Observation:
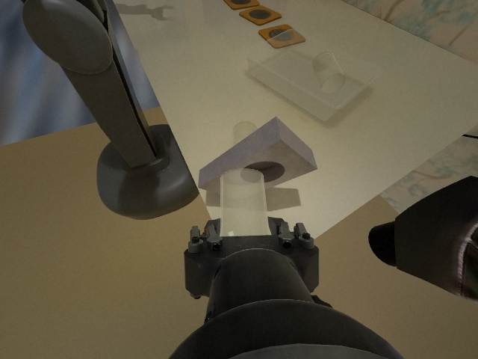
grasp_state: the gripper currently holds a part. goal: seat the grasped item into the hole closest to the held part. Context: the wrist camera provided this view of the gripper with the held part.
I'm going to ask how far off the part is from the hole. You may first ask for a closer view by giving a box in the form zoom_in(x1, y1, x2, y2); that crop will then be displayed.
zoom_in(160, 110, 310, 260)
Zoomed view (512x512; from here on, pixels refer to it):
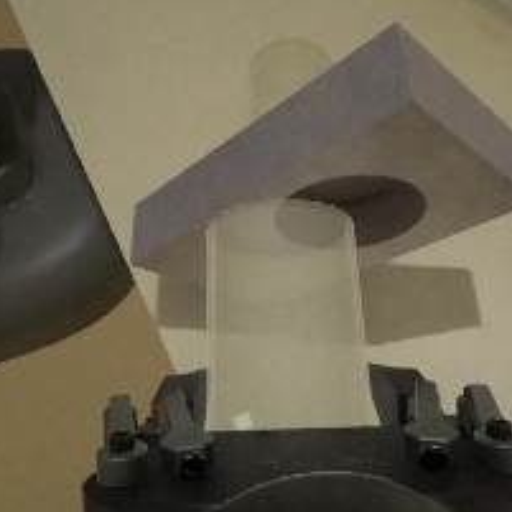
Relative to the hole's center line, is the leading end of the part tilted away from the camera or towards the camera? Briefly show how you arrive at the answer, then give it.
If it were straight, the part would be seen about 62° from end-on
It's seen about 67° from end-on
Its back end leans 67 - 62 = 5° away from the camera, so its leading end points towards the camera
=> towards
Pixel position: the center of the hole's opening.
(349, 216)
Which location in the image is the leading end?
(280, 231)
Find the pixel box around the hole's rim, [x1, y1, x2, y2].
[274, 175, 426, 249]
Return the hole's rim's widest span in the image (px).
153 px
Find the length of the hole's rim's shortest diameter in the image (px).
72 px
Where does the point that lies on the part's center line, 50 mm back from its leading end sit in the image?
(286, 346)
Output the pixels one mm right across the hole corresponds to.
2.3
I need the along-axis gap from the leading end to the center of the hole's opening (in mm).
6.9 mm
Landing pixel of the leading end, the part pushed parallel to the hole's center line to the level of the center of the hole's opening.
(279, 217)
